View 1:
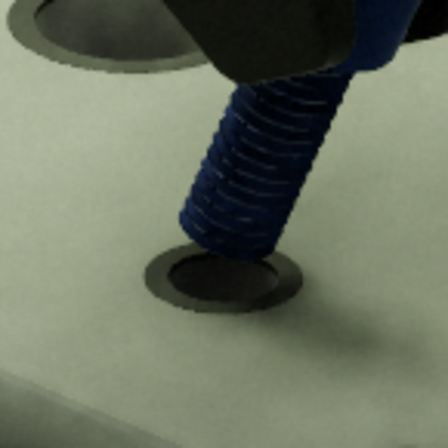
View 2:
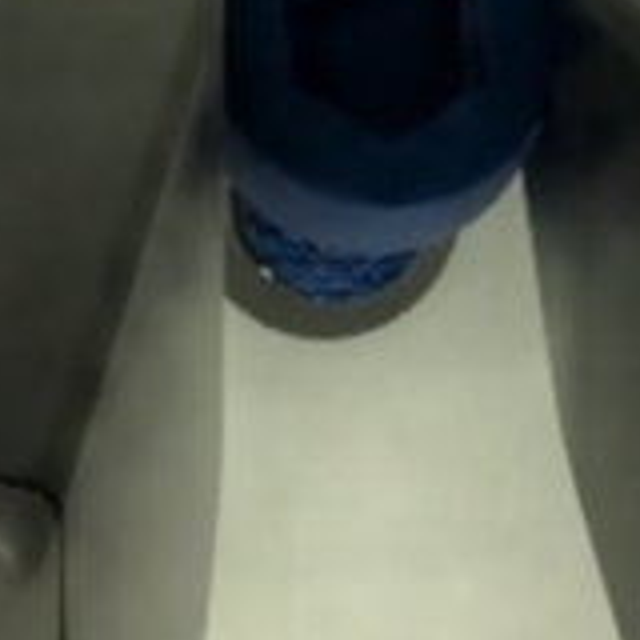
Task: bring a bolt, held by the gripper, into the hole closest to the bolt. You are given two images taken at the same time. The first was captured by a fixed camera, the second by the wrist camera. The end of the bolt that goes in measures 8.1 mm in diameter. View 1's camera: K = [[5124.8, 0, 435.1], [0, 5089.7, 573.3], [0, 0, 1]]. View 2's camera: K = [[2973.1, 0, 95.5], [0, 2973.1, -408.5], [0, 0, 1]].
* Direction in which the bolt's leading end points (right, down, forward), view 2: [0.01, 0.41, 0.91]
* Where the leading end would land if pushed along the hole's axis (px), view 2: (314, 201)
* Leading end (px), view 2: (332, 208)
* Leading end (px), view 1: (226, 234)
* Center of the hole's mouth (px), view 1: (223, 276)

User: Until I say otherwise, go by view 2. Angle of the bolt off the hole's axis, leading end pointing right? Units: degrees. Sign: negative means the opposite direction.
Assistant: 8.7

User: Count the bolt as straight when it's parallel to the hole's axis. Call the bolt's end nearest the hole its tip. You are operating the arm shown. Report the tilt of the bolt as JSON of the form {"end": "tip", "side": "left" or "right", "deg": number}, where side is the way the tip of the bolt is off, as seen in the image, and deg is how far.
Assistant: {"end": "tip", "side": "right", "deg": 8.7}
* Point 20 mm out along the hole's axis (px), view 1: (226, 48)
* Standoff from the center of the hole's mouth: 4 mm
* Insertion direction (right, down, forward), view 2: [-0.15, 0.10, 0.98]
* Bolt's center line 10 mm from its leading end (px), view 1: (270, 133)
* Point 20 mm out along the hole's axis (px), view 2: (443, 245)

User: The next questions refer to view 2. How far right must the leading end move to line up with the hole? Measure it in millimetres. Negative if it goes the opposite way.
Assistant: 1
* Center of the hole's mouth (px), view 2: (325, 195)

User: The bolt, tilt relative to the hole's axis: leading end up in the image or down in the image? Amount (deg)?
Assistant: 18.3° down

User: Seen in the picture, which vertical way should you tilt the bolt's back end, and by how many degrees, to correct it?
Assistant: Down, 18.3°
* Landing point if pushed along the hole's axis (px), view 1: (225, 273)

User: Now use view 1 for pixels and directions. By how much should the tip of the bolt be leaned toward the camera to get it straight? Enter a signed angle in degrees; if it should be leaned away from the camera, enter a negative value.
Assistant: 5.1°

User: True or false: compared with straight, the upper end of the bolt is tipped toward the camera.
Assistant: True
